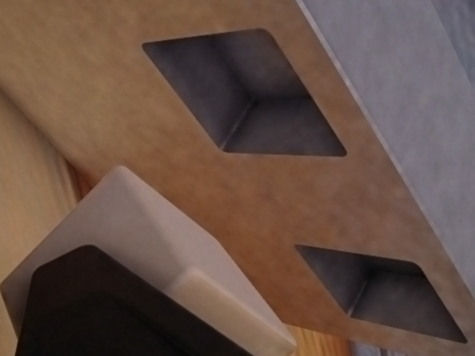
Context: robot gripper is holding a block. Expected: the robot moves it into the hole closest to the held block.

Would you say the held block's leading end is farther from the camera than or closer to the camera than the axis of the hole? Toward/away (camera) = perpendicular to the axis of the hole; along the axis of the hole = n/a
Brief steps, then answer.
Leading end at (209, 251), hole at (241, 98)
Gap along the axis ≈ 31.3 mm
Pushed straight in, it lands at (294, 109)
Its miss has a component of 18.0 px closer to the camera
Scale that way ≈ 3.02 px/mm
Offset = 18.0 / 3.02 = 6.0 mm
Answer: closer
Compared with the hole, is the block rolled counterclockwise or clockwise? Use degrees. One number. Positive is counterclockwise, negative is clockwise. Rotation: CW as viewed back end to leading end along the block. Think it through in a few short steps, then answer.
Across its leading end, its midline runs from (170, 200) to (255, 312)
Matched to the hole, that would run from (176, 205) to (249, 308)
So it's rolled about 6° clockwise
Answer: -6
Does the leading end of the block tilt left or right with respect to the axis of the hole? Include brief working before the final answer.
Leading end at (209, 251)
10 mm back along its center line: (165, 293)
If it were straight, that would be at (178, 302)
The difference has a component of 14.7 px left
At about 6.3 px/mm, that's 14.7 / 6.3 = 2.3 mm
Its back end leans asin(2.3 / 10) = 13° that way, so its leading end points right
Answer: right
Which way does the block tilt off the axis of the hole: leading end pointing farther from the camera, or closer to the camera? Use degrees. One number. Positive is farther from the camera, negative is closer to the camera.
-29
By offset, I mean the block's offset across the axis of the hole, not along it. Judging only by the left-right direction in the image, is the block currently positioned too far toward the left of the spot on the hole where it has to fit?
No
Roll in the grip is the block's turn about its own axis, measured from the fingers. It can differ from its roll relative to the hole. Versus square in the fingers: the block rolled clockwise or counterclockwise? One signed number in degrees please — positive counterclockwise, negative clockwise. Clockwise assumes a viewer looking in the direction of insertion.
0
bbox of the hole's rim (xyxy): [138, 26, 350, 157]
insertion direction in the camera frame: [0.53, -0.77, 0.36]
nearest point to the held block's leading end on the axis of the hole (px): (155, 232)
